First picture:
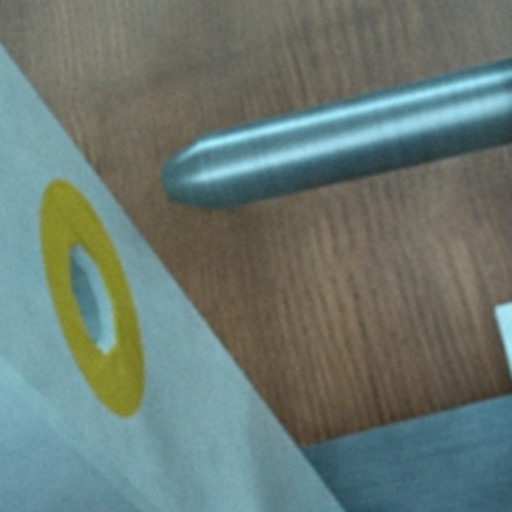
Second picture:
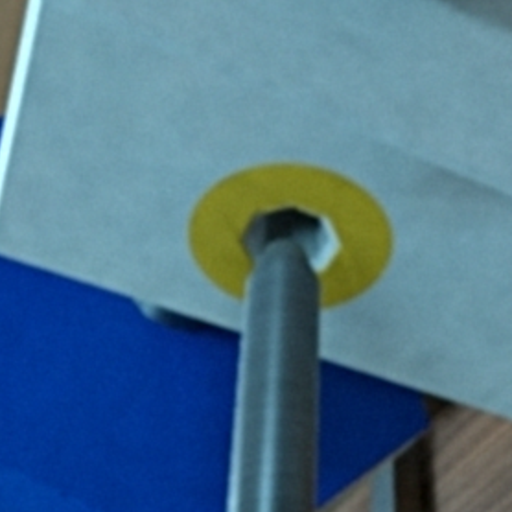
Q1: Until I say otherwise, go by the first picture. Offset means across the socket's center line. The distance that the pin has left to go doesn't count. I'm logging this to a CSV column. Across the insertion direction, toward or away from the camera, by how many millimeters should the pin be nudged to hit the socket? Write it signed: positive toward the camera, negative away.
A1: 2.5

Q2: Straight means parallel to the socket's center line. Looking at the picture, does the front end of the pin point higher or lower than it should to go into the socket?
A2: higher

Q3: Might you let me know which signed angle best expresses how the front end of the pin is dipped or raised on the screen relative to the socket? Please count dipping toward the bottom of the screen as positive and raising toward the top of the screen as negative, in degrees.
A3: -5°

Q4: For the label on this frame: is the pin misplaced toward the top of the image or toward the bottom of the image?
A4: Top

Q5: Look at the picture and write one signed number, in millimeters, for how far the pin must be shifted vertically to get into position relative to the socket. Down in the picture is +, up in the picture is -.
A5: +9.0 mm

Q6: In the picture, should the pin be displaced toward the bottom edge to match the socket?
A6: Yes
